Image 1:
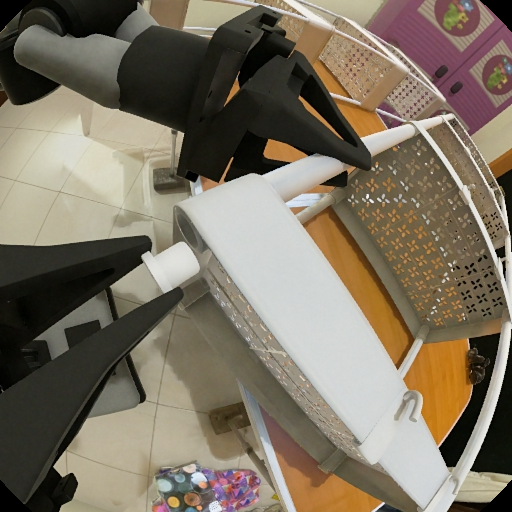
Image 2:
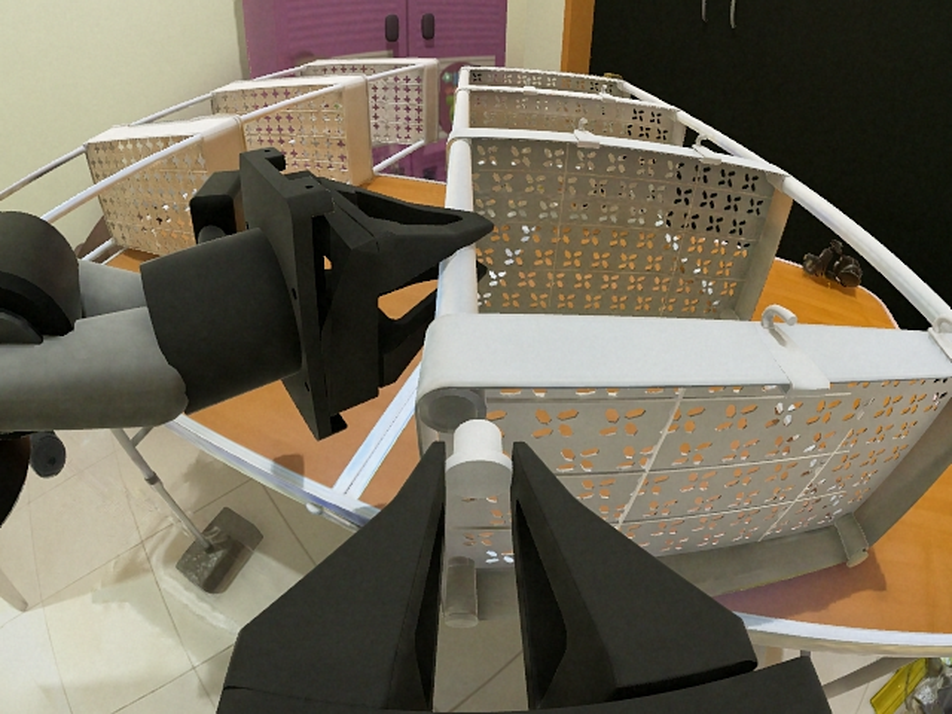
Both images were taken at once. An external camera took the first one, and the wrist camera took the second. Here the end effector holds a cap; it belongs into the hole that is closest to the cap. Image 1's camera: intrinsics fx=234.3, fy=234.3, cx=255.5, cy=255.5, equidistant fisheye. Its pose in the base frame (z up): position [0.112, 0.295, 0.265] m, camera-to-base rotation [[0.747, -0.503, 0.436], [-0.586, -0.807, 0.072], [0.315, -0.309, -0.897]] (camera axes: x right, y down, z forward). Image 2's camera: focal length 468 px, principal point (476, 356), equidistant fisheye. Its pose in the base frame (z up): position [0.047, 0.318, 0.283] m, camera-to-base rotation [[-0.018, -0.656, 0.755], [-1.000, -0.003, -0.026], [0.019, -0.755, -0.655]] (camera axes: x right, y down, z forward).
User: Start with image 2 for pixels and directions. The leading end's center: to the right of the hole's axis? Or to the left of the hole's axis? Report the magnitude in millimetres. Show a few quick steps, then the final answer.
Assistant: Leading end at (477, 433), hole at (452, 412)
Gap along the axis ≈ 2.6 mm
Pushed straight in, it lands at (477, 426)
Its miss has a component of 25.2 px right
Scale that way ≈ 3.62 px/mm
Offset = 25.2 / 3.62 = 7.0 mm
Answer: Right, 7.0 mm

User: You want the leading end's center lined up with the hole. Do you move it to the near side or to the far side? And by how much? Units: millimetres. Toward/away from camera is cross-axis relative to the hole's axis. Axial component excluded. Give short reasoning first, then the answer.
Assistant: Image 2: leading end at (477, 433), hole at (452, 412)
Image 1: leading end at (190, 255), hole at (187, 231)
Let g be the gap along the axis, d the offset away from image 2's camera, and s the offset to the right in image 2
s ≈ 7.0 mm
In image 2 it looks 5.5 mm out along the axis: 0.74 g + 0.67 d - 0.02 s = 5.5
In image 1 it looks 3.2 mm out along the axis: 0.97 g + 0.24 d - 0.08 s = 3.2
Solving: g = 2.5 mm, d = 5.7 mm
Answer: Near side, 5.7 mm
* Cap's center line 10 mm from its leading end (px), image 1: (167, 270)
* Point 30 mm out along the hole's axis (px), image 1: (113, 275)
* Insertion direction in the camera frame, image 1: [0.75, -0.50, 0.44]
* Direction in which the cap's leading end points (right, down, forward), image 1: [0.75, -0.50, 0.42]
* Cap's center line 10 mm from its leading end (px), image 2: (478, 462)
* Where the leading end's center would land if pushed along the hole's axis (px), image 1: (196, 252)
